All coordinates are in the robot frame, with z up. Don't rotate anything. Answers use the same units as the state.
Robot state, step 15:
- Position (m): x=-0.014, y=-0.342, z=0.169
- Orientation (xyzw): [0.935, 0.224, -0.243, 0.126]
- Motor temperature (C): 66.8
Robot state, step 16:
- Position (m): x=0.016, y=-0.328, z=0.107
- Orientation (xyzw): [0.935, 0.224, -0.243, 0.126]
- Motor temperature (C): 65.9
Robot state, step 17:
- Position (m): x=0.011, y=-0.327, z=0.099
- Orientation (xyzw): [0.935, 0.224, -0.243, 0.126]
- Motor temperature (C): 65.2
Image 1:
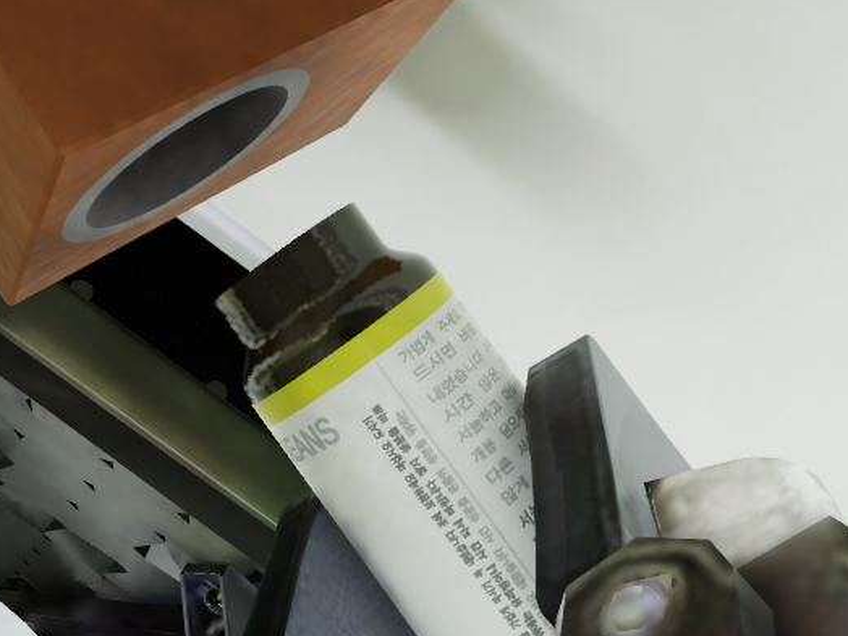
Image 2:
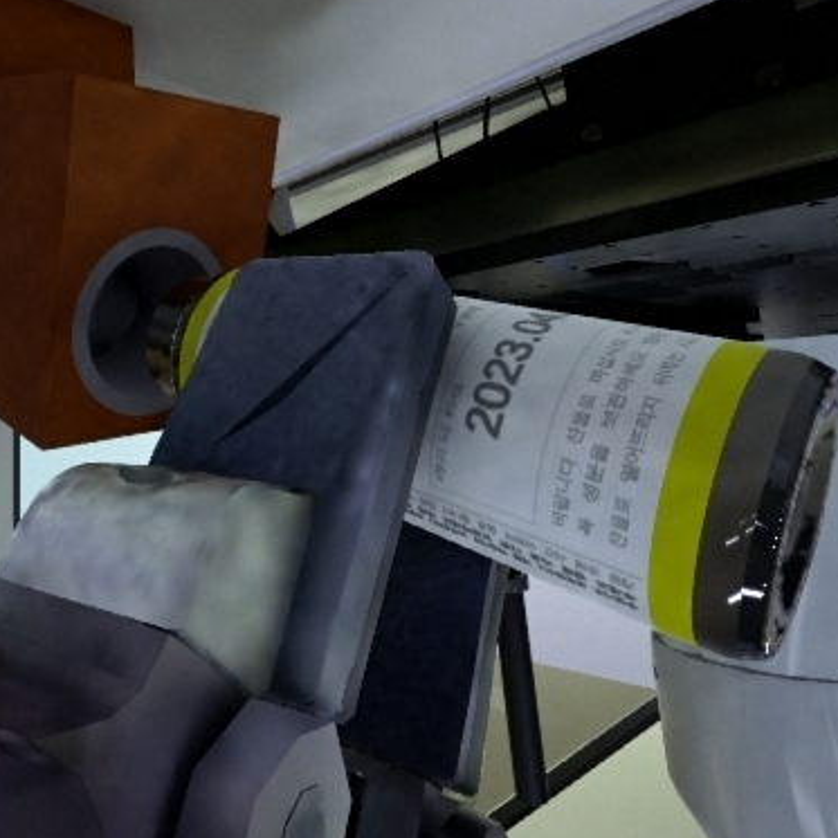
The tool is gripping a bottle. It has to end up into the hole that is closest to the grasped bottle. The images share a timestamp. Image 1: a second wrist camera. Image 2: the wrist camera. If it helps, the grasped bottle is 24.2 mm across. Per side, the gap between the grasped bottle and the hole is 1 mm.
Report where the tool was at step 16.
x=0.016, y=-0.328, z=0.107

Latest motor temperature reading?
65.2 C
